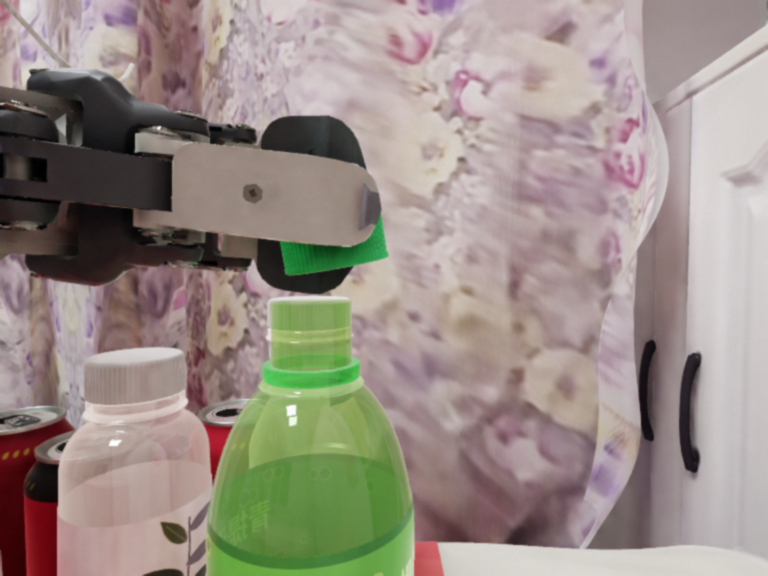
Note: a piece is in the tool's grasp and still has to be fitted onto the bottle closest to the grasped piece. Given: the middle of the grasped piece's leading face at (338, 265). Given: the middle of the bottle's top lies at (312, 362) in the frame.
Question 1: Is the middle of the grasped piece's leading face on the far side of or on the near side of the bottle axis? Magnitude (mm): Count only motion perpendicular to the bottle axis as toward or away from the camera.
near side, 6.4 mm
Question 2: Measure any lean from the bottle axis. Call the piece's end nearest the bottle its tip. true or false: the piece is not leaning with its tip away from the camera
false
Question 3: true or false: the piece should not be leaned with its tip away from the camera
true
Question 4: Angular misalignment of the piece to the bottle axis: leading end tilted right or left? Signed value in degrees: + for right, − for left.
10
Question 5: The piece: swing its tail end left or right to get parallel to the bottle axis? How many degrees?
right, 10°
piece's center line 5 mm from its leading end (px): (335, 249)
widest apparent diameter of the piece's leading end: 105 px
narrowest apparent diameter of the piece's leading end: 5 px
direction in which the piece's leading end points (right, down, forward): [0.17, 0.98, 0.12]
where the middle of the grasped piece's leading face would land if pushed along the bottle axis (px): (338, 365)
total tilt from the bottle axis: 10°
